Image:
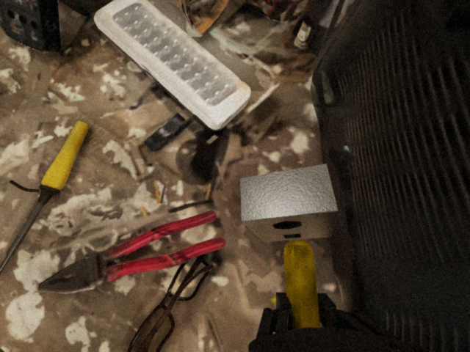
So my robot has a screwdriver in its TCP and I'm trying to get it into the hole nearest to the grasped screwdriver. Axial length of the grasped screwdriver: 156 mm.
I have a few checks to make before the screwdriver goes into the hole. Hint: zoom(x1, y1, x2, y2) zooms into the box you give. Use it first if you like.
zoom(270, 180, 440, 350)
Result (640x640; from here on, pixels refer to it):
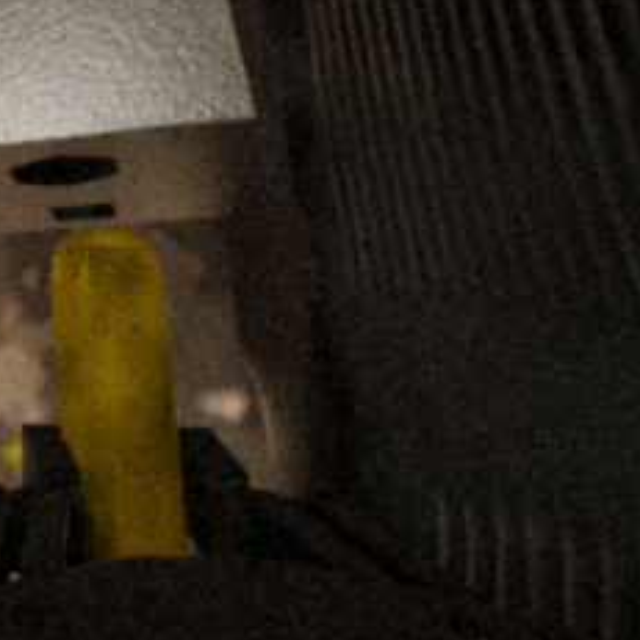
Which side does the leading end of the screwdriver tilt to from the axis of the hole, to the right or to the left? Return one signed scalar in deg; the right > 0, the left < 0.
+5.0
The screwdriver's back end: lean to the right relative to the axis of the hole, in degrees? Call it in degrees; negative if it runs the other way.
-5.0
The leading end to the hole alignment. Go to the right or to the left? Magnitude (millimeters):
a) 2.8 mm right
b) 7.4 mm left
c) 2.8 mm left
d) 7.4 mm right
b
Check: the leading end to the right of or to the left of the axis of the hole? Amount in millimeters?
right, 7.4 mm
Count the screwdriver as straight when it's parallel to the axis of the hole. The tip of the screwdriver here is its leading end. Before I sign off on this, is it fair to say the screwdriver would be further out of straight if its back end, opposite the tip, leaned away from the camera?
Yes
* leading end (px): [104, 228]
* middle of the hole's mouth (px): [63, 171]
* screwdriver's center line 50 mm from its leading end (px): [118, 474]
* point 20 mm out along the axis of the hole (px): [75, 258]
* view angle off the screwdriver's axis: 88.6 degrees
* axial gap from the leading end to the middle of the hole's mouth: 13.7 mm
